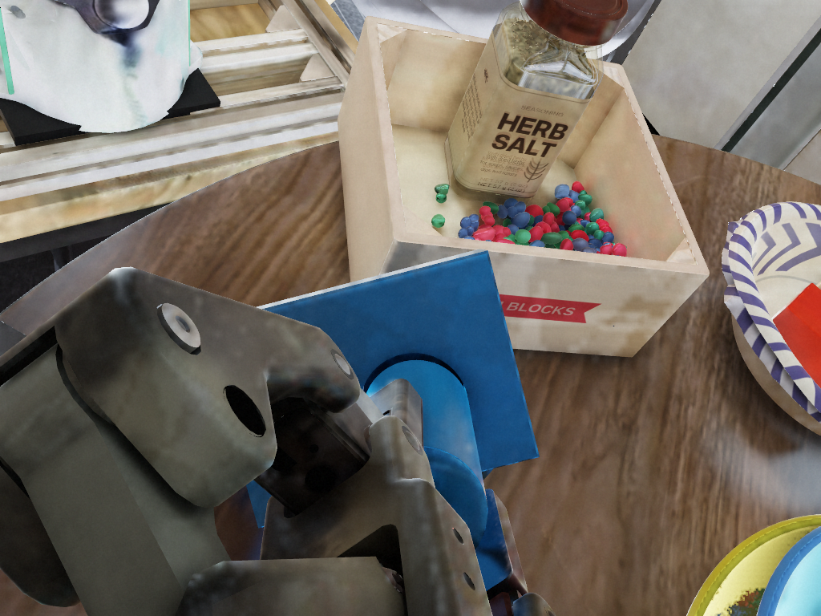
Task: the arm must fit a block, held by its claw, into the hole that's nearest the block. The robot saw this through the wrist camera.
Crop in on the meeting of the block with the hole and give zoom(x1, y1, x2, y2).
zoom(330, 300, 530, 500)
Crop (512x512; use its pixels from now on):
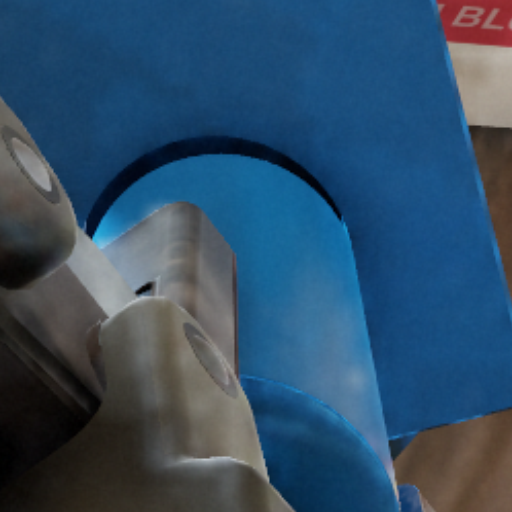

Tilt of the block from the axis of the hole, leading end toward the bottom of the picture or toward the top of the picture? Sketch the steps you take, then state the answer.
Leading end at (220, 282)
10 mm back along its center line: (220, 316)
If it were straight, that would be at (221, 303)
The difference has a component of 13.0 px toward the bottom of the picture
At about 9.51 px/mm, that's 13.0 / 9.51 = 1.4 mm
Its rear end leans asin(1.4 / 10) = 8° that way, so its leading end points toward the top of the picture
Answer: up
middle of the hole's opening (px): (214, 274)
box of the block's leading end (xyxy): [86, 153, 355, 407]
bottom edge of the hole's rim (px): (214, 411)
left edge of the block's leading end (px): (85, 282)
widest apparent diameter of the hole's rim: 279 px
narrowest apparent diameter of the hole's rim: 273 px
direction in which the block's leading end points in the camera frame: [0.01, -0.22, 0.97]

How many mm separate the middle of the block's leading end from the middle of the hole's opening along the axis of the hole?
Hard to tell from nearly end-on: probably 0 to 19 mm. A side view would settle it.
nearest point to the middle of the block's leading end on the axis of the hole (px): (214, 283)
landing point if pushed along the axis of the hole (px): (220, 273)
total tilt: 8°
